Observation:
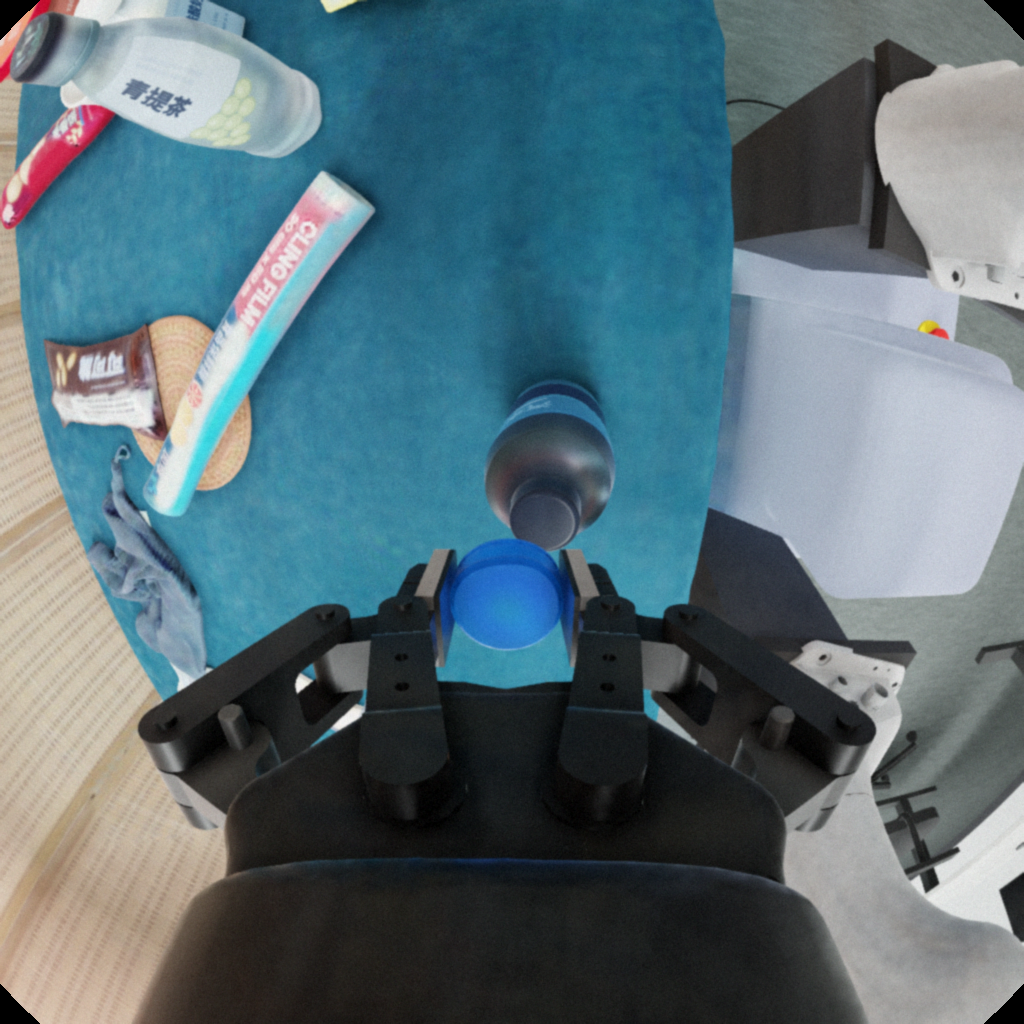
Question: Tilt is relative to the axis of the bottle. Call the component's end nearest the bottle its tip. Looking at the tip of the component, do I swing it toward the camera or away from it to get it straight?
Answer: Toward
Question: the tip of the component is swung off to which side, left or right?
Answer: left
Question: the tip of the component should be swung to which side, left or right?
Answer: right
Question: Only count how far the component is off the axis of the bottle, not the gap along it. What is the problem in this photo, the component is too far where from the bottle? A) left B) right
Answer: A
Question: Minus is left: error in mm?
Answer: -9.5 mm
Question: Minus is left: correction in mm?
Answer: 9.5 mm
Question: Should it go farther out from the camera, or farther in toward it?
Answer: Farther in toward the camera, 2.7 mm.
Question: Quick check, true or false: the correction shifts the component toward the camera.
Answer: True
